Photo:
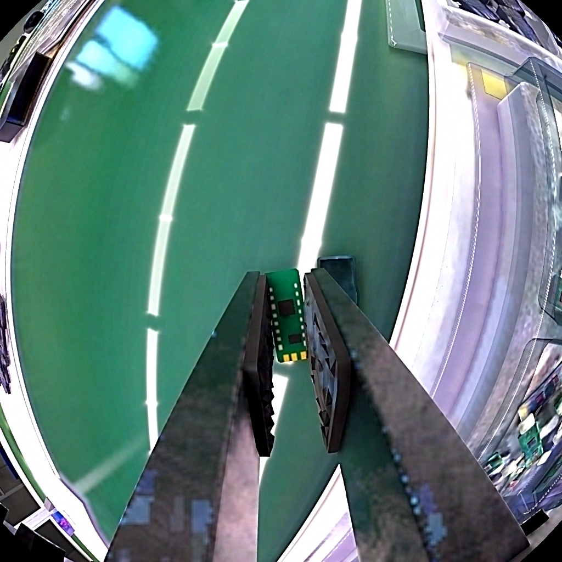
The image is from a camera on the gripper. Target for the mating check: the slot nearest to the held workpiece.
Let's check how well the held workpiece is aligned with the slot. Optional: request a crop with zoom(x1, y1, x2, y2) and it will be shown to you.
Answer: zoom(240, 250, 410, 420)
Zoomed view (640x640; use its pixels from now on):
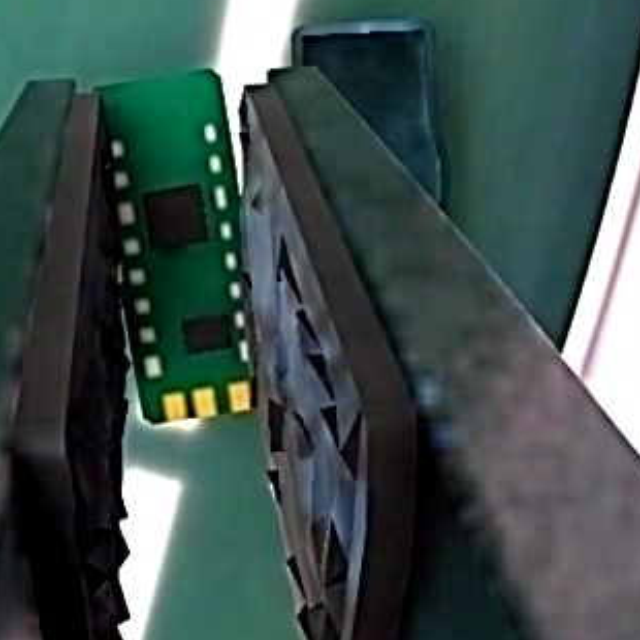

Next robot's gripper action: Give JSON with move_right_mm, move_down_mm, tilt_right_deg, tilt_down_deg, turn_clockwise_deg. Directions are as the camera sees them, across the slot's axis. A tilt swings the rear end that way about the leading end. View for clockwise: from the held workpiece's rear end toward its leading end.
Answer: {"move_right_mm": 14.8, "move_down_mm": -2.4, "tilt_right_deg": -14, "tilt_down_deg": 3, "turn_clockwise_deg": 0}
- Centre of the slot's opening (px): [369, 181]
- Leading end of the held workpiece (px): [181, 249]
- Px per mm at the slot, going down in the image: 9.5
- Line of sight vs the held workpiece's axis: 10°
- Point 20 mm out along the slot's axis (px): [363, 218]

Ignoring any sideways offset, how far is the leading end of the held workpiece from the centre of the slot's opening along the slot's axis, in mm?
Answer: Can't tell exactly from nearly end-on: roughly 22 to 33 mm. A look from the side would help.
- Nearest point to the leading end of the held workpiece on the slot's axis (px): [362, 227]
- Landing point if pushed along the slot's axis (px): [230, 200]
